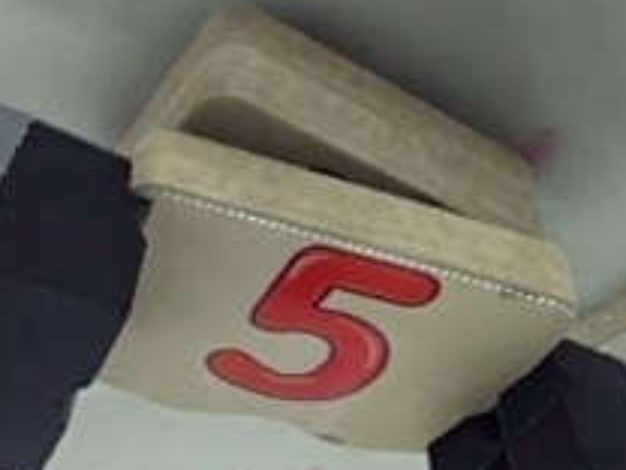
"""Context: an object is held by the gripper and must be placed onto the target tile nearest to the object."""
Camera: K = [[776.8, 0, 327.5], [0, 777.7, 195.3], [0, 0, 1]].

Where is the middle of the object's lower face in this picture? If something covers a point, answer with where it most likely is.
(313, 295)

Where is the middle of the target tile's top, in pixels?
(309, 266)

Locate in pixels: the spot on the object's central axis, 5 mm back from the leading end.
(310, 343)

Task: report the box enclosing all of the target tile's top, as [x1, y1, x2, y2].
[86, 99, 542, 367]

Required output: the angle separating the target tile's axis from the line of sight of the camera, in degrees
55.5

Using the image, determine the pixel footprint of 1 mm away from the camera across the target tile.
6.3

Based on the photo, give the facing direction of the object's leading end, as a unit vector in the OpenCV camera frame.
[0.05, -0.70, 0.71]

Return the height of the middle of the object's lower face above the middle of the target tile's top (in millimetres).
3

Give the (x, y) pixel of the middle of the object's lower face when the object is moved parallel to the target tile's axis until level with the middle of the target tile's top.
(315, 266)

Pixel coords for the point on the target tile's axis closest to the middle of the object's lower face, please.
(308, 295)

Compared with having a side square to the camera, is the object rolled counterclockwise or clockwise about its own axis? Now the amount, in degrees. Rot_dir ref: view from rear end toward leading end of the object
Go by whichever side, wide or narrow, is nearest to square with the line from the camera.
16.9 degrees clockwise

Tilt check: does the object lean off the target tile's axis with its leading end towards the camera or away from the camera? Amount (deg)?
5.4 degrees away

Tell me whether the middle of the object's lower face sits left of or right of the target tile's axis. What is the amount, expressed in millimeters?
0 mm

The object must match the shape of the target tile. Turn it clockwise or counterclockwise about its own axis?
clockwise

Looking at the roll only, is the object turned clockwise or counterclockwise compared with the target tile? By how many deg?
15.7 degrees counterclockwise

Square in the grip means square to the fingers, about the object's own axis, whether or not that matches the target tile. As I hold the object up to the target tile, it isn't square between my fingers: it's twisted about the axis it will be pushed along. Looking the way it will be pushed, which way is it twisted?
Counterclockwise

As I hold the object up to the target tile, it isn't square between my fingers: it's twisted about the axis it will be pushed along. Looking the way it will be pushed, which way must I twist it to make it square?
Clockwise

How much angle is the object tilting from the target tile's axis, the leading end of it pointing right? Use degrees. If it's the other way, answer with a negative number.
1.1
